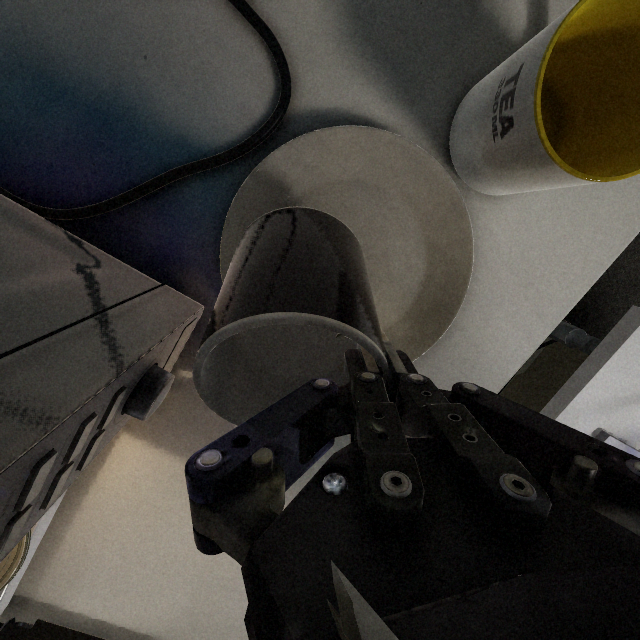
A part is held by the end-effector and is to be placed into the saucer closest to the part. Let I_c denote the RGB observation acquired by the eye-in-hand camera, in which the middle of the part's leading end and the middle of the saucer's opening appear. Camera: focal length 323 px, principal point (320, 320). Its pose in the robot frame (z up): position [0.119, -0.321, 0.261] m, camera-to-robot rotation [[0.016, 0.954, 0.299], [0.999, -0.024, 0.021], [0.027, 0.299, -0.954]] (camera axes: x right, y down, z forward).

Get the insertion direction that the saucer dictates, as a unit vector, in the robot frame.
[0.00, 0.00, -1.00]

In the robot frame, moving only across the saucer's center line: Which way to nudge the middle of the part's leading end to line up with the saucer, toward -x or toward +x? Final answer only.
+x

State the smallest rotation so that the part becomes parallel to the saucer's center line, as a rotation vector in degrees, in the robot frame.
[-1, -25, 0]

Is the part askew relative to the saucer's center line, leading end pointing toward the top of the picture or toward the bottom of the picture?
Up

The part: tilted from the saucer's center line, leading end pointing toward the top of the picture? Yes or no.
Yes

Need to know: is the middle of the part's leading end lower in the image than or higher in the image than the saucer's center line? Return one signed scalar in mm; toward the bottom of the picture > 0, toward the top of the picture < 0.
-4.8

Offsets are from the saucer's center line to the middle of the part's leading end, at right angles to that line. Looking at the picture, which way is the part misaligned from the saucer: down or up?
Up

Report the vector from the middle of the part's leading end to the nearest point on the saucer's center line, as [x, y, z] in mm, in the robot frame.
[5.3, 34.4, 0.0]

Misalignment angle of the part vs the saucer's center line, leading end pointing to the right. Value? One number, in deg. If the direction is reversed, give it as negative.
1.0

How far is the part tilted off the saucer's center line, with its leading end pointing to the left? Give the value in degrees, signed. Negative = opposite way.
-1.0
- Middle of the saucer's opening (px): (347, 269)
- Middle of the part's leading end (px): (300, 266)
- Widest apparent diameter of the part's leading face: 127 px
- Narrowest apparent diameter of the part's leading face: 107 px
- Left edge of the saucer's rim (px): (223, 269)
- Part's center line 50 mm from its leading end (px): (297, 314)
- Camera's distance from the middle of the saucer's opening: 24.4 cm

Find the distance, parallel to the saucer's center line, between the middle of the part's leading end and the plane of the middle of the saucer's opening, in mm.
Can't tell exactly from nearly end-on: about 13 to 38 mm. A side view would help.
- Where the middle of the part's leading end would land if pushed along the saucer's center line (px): (301, 262)
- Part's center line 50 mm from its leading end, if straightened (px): (298, 279)
